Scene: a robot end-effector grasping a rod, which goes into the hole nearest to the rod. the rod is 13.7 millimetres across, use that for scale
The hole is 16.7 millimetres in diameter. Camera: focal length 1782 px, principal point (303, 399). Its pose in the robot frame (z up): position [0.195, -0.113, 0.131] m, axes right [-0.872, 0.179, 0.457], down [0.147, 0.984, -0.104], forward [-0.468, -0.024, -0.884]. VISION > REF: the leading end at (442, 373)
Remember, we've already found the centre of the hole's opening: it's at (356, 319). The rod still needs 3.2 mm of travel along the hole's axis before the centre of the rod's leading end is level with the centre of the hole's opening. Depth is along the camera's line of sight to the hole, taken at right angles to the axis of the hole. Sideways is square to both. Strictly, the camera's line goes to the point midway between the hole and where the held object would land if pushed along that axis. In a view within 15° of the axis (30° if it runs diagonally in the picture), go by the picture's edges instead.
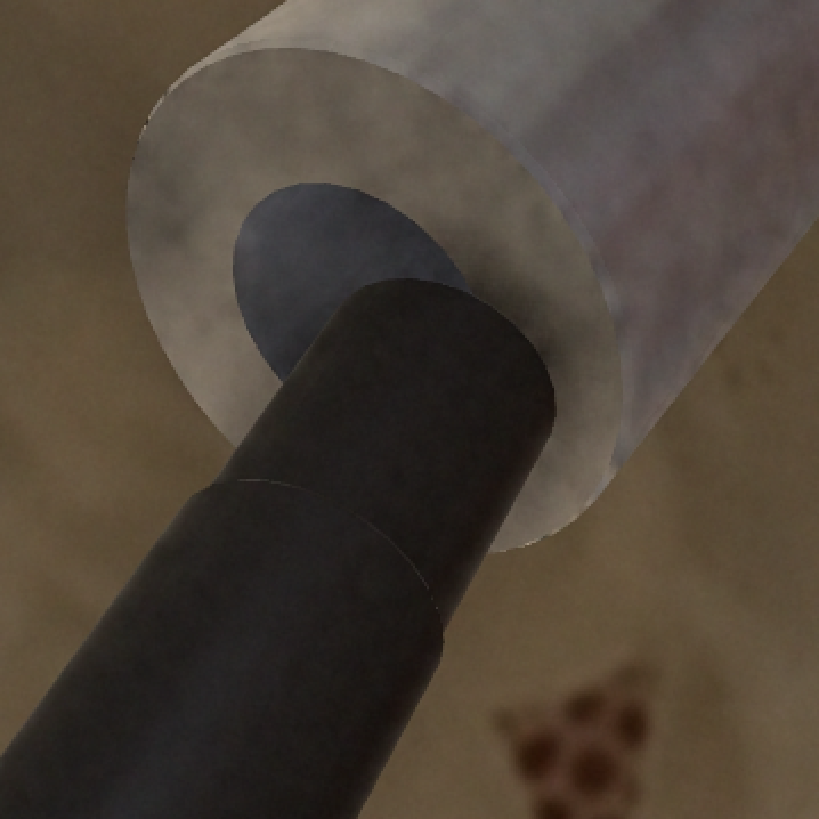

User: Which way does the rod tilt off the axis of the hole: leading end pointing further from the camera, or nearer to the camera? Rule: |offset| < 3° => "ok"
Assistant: ok
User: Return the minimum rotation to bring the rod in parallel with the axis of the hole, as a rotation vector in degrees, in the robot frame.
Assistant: [0, 4, -8]
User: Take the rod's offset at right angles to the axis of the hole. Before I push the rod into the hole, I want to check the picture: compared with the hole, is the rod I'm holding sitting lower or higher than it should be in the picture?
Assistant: lower
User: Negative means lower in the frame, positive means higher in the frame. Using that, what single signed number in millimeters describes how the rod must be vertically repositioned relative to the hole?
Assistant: +5.3 mm
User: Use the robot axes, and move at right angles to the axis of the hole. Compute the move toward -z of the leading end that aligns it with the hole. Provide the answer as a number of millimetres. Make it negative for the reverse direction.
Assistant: +6.2
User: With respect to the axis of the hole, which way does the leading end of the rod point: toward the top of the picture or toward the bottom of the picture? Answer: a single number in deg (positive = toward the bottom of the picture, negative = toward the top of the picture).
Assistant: -8
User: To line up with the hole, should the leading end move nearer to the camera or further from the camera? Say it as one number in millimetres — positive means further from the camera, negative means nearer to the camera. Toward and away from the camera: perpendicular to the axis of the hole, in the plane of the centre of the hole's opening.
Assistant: +5.2
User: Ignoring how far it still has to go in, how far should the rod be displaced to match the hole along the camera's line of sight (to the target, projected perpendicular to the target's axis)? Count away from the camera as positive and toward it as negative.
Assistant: +5.2 mm
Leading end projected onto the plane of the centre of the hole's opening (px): (472, 341)
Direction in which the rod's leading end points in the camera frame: [0.43, -0.62, 0.66]
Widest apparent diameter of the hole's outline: 302 px
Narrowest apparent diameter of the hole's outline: 207 px
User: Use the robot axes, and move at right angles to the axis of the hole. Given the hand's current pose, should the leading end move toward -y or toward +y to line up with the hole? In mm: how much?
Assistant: 2.5 mm -y
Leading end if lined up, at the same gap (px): (325, 348)
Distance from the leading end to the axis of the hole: 7.4 mm
